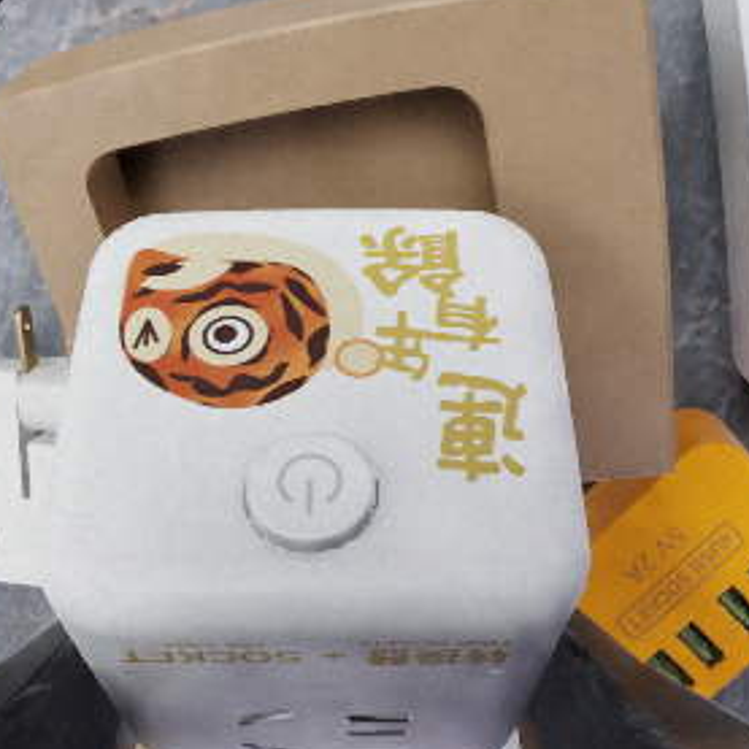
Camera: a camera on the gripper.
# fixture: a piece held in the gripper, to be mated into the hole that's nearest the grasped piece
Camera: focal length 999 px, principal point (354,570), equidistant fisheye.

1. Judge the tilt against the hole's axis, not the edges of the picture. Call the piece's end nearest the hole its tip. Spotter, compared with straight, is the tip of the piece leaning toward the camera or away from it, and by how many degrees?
Toward the camera, 18°

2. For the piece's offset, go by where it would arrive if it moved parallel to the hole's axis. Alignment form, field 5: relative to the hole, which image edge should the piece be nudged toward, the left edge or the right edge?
Left edge

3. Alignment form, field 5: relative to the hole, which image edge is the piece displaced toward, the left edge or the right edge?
Right edge

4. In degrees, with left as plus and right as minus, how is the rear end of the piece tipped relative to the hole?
-9°

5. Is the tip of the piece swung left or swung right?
It's swung left.

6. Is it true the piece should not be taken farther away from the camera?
No

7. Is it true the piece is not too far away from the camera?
Yes

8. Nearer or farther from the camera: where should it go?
farther

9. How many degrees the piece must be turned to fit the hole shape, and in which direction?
13° counterclockwise
